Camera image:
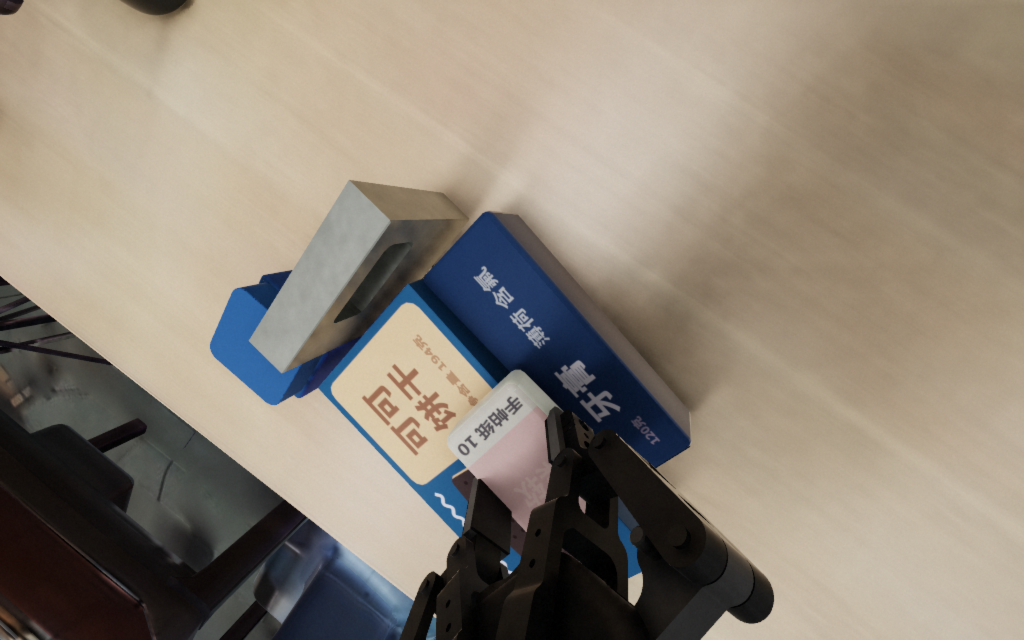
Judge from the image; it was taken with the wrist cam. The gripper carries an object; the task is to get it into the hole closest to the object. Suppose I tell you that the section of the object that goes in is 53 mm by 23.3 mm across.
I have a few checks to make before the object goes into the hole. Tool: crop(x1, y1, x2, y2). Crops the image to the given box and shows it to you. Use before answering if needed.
crop(240, 140, 720, 620)
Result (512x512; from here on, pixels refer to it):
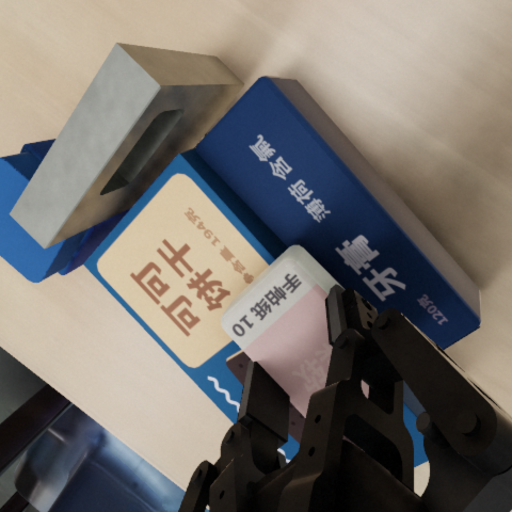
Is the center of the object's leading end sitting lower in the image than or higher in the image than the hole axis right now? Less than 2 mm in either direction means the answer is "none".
lower
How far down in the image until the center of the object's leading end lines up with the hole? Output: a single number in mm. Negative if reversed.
-5.4
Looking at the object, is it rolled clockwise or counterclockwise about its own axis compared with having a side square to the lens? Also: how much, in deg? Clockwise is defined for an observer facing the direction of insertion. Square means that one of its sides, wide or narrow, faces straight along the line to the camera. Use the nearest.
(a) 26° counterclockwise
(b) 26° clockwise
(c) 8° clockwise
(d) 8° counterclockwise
a
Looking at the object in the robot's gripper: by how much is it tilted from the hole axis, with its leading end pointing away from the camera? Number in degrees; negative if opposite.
-1
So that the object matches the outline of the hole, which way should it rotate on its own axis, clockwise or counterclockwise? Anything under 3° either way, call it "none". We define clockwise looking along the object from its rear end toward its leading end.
counterclockwise
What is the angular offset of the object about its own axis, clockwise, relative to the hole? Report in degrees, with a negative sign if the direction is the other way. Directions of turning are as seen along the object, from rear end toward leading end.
+7
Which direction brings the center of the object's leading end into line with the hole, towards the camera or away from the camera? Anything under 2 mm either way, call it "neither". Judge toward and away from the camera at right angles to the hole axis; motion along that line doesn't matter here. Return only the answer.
towards
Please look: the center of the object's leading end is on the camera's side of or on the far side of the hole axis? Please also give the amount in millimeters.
far side, 8.0 mm
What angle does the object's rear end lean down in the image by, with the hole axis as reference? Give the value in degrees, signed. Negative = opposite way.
+1
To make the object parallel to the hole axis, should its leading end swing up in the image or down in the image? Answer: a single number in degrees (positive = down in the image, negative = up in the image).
+1
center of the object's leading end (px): (256, 280)
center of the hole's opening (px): (142, 152)
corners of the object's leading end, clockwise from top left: (230, 301), (294, 241), (287, 254), (216, 320)
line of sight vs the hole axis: 72°
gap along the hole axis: 81.1 mm
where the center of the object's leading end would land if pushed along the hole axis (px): (137, 163)
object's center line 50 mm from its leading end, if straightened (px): (329, 351)
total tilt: 1°
